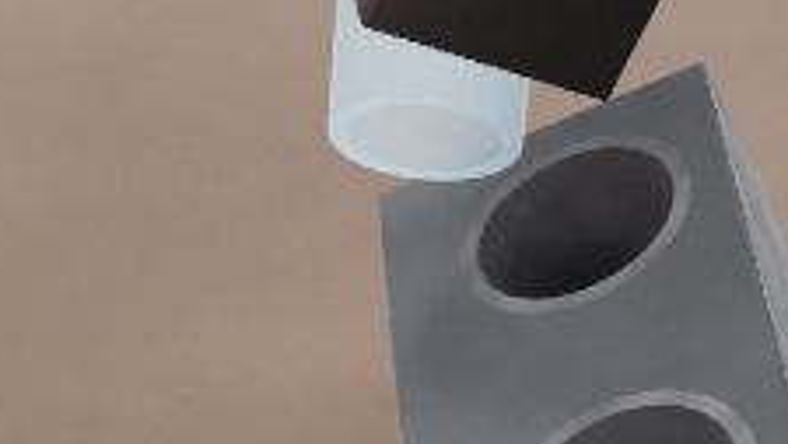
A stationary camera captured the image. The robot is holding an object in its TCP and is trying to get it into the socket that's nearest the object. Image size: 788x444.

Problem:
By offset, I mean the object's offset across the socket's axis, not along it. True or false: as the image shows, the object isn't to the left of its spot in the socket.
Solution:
False

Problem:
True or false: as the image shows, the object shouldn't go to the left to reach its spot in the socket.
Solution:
True

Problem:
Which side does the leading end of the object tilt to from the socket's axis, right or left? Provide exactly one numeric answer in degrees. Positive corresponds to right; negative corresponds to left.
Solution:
-32

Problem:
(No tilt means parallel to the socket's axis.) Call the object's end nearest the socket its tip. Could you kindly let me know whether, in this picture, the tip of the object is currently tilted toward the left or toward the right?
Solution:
The tip is tilted toward the left.

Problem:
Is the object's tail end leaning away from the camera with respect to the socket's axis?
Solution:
yes

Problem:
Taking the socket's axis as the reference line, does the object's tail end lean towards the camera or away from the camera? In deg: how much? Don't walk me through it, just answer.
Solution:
5° away
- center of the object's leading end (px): [425, 137]
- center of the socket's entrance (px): [574, 221]
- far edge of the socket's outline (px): [542, 168]
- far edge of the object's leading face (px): [399, 96]
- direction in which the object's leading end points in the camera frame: [-0.09, 0.90, 0.43]
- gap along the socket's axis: 14 mm
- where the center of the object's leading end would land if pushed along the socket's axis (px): [495, 257]
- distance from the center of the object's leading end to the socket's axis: 7 mm
